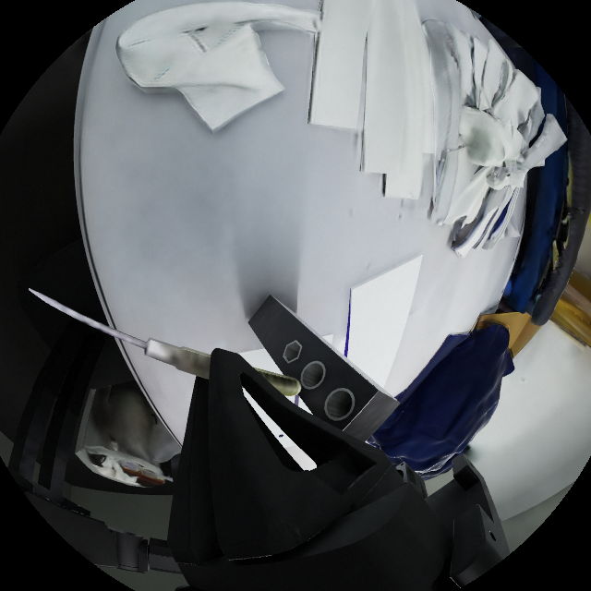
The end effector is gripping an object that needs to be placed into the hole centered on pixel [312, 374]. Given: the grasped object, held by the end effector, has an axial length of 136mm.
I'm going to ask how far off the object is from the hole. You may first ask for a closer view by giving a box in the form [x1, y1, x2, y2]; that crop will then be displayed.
[260, 350, 360, 450]
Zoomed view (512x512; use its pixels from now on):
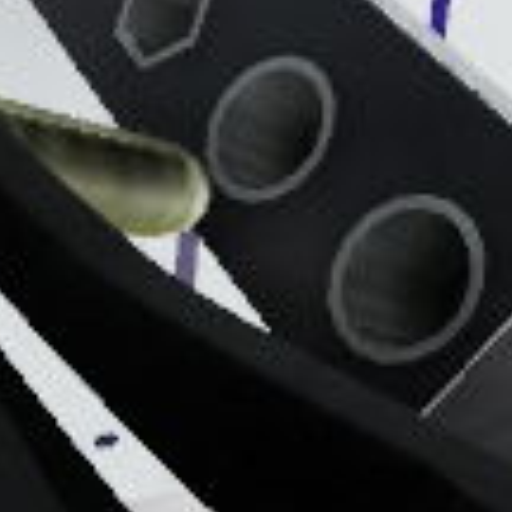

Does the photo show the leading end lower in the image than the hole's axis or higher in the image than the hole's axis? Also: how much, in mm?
Lower, 11 mm

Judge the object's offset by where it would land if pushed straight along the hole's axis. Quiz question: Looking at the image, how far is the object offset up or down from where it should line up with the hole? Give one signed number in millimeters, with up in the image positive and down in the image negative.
-11 mm

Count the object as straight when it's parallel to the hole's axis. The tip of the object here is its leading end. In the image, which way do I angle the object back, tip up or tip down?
Tip down

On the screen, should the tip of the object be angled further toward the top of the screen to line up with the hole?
No

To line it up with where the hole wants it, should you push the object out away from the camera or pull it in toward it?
Pull in

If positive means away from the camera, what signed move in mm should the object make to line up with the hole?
-2 mm

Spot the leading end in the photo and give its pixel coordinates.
[185, 195]

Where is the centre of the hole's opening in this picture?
[268, 128]

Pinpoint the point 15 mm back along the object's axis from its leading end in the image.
[96, 177]

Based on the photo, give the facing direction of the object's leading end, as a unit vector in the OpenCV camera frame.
[0.63, 0.41, 0.66]

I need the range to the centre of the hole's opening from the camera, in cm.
14.2 cm

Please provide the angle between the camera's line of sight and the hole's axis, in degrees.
41°

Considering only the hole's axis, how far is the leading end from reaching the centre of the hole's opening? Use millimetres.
6 mm

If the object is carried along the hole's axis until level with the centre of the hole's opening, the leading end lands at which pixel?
[217, 207]

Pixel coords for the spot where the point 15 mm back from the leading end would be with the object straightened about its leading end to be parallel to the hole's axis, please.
[96, 157]
